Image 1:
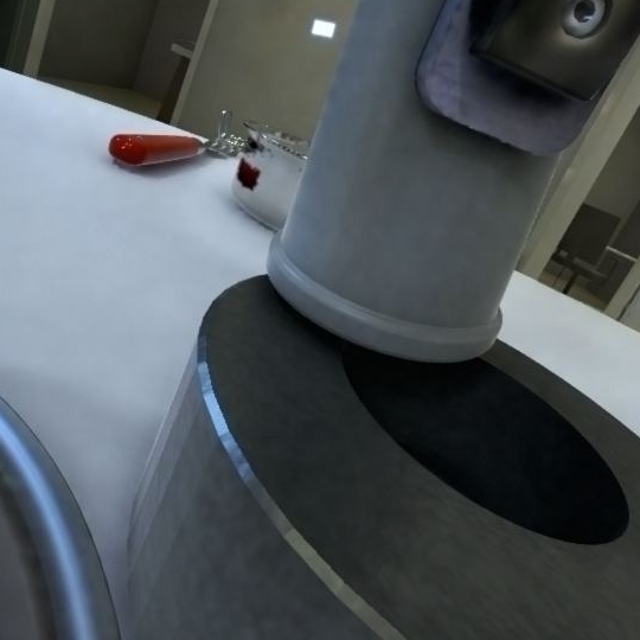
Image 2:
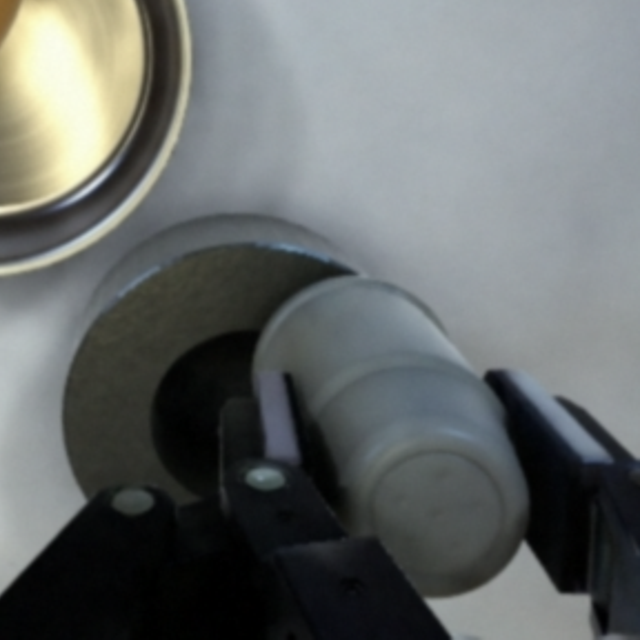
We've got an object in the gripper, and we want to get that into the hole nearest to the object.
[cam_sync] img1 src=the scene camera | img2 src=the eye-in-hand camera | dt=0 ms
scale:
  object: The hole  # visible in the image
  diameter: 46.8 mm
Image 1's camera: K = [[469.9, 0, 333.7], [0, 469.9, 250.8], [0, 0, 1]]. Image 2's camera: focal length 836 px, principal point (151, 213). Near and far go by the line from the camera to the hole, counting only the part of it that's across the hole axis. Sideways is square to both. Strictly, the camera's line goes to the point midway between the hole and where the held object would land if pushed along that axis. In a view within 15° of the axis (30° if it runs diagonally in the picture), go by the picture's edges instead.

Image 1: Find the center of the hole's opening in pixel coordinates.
(476, 407)

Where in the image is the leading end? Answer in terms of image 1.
(378, 292)

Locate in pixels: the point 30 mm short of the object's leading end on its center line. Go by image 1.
(433, 144)

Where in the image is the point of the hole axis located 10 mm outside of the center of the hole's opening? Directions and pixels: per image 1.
(507, 355)

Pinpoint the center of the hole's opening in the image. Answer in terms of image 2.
(246, 420)

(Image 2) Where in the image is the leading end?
(351, 372)

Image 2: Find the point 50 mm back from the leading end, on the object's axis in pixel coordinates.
(401, 457)

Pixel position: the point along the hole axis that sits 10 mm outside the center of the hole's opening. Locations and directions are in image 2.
(252, 441)

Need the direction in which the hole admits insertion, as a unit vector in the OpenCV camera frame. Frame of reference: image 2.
[-0.01, -0.24, 0.97]

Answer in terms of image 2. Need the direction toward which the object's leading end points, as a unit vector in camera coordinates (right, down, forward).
[0.06, -0.11, 0.99]

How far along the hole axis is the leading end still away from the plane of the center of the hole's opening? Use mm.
5 mm

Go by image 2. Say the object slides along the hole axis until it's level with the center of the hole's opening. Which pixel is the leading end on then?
(346, 363)

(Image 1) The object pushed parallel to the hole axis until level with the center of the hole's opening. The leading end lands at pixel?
(368, 313)

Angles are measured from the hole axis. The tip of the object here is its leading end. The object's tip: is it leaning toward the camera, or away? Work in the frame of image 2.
away

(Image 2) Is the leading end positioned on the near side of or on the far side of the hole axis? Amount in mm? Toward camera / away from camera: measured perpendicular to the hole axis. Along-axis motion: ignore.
near side, 5 mm

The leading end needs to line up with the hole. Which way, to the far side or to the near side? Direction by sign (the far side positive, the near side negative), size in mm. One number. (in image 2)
5

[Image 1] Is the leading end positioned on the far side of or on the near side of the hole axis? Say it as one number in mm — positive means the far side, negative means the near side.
14

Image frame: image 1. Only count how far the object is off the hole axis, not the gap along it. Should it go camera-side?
Yes.

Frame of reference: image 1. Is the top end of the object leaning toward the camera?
Yes

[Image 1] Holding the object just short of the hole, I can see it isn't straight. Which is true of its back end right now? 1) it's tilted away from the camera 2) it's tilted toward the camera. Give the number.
2
